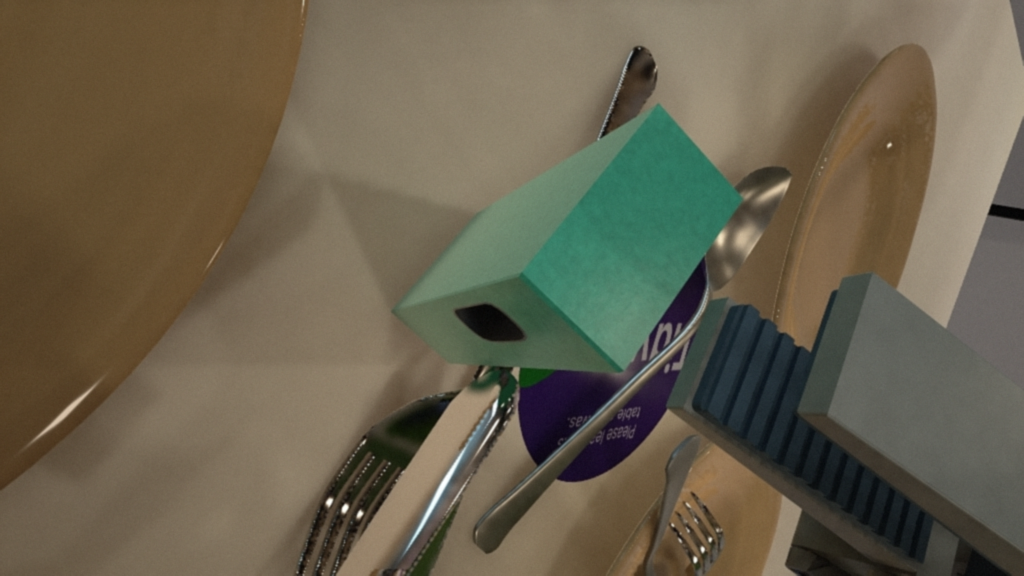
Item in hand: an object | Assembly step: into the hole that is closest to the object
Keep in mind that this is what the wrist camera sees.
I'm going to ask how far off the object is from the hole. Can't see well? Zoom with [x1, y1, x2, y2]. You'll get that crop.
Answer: [320, 230, 620, 530]
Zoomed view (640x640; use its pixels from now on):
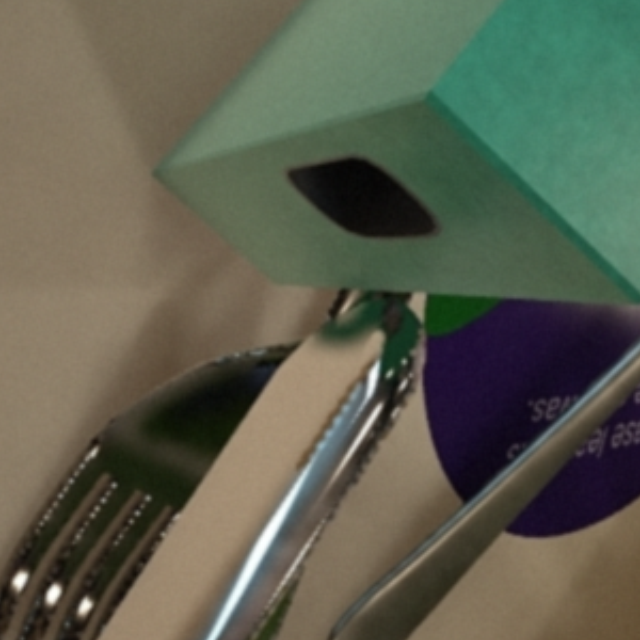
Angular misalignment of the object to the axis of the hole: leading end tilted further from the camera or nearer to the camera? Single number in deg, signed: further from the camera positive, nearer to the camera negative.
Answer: 8
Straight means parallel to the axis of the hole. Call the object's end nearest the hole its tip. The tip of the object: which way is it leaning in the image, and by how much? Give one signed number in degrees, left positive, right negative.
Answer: 3°
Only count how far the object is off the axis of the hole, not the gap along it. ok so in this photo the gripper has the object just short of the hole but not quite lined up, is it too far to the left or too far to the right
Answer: too far to the right
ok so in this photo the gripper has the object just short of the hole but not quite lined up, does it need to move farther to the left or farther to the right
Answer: farther to the left
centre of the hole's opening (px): (358, 200)
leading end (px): (389, 311)
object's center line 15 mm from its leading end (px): (288, 463)
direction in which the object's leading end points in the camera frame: [0.52, -0.72, 0.45]
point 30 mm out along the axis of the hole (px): (123, 492)
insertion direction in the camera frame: [0.60, -0.74, 0.32]
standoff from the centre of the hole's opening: 6 mm
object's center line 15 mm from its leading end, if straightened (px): (275, 459)
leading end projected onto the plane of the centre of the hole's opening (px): (432, 256)
